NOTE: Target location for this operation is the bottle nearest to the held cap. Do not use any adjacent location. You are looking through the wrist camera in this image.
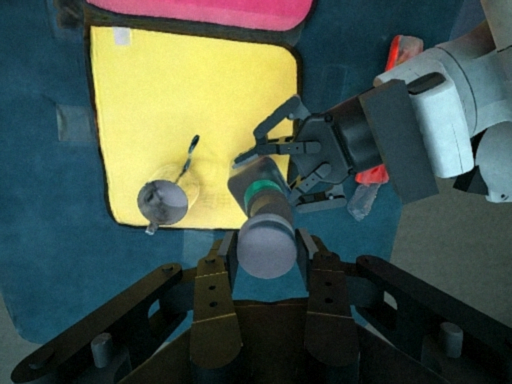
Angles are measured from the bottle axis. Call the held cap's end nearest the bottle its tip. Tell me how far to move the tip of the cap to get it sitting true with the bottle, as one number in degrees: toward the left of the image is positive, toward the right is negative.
6°
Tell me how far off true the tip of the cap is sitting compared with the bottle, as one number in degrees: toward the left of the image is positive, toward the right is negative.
-6°
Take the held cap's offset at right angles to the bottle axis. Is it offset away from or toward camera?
Away
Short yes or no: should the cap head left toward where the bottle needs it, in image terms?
No
